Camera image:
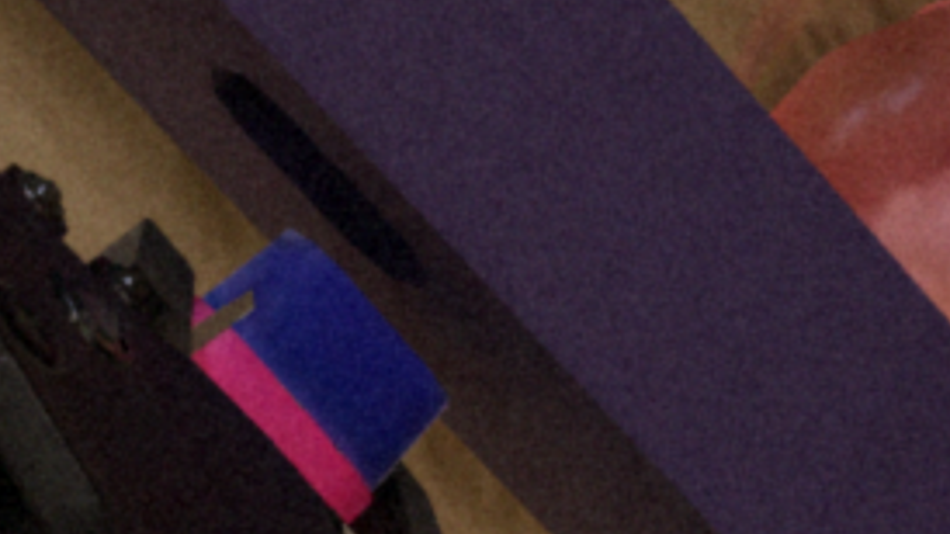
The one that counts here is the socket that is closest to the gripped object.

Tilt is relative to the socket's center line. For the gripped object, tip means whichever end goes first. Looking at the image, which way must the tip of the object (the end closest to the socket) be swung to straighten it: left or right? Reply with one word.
left

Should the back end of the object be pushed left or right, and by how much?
Right, 2°

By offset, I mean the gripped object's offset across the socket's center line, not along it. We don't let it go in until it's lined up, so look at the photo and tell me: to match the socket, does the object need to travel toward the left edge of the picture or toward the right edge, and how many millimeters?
Toward the left edge, 13 mm

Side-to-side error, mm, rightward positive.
13 mm
